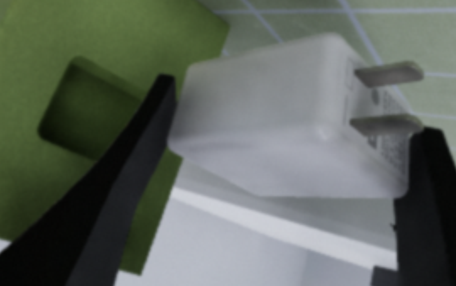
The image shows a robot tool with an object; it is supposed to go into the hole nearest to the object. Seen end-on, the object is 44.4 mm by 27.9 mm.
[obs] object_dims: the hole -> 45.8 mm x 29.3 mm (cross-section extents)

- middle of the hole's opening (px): (112, 120)
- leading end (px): (221, 132)
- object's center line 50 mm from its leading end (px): (367, 118)
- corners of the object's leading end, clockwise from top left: (185, 64), (268, 121), (254, 195), (160, 147)
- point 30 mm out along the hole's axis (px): (161, 124)
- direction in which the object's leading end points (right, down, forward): [-0.75, 0.19, 0.63]
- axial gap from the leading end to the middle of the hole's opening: 37.2 mm
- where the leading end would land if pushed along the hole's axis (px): (155, 126)
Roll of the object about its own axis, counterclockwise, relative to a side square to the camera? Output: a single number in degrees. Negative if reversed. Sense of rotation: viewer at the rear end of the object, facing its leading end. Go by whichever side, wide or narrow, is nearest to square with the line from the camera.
-26
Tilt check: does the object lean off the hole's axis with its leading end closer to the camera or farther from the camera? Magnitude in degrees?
closer, 5°
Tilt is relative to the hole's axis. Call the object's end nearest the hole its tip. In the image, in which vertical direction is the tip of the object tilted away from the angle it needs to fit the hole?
Down
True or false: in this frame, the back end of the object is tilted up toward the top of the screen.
True
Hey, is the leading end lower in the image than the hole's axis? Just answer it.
yes
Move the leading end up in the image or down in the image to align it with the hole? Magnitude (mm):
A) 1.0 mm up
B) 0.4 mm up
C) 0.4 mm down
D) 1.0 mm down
A
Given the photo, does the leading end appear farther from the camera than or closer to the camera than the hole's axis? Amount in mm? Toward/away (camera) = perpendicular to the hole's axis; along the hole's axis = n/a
farther, 18.0 mm
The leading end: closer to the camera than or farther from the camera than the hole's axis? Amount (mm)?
farther, 18.0 mm
